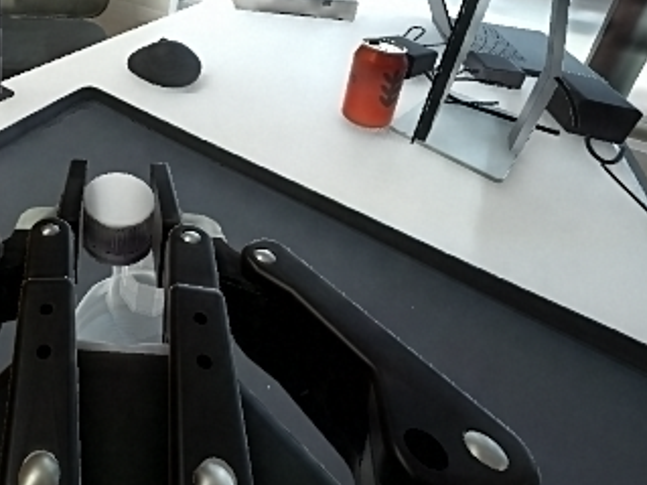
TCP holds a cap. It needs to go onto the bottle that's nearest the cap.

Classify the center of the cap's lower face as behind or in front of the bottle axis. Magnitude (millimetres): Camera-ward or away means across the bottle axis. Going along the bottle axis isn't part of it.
4.3 mm in front
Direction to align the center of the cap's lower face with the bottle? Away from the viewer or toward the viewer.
Away
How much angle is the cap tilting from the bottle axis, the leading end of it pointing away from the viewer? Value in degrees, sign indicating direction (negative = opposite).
1
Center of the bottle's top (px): (150, 264)
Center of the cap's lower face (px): (116, 233)
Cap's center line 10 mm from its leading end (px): (117, 211)
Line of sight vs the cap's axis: 43°
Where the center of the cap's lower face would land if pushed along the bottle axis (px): (113, 268)
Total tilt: 1°
